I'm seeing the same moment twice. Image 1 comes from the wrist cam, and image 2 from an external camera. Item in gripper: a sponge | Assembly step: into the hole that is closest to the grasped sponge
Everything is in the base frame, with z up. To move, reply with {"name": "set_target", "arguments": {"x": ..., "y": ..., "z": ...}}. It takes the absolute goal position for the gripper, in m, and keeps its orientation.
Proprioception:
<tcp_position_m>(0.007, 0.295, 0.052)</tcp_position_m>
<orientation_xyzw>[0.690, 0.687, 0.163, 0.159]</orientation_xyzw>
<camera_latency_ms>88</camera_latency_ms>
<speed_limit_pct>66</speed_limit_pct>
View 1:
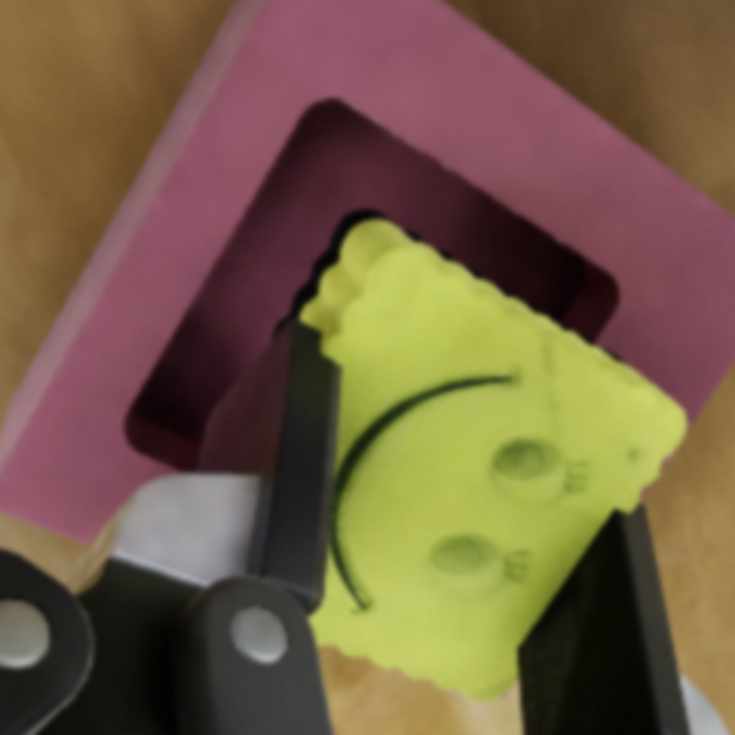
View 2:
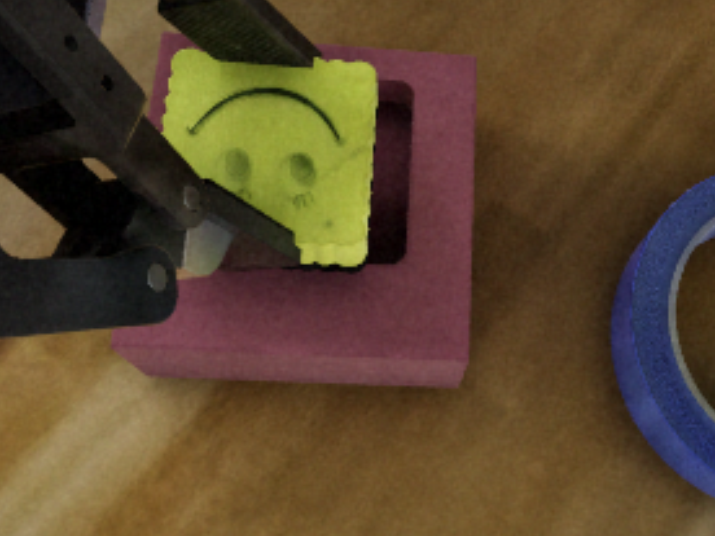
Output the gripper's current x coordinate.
0.007
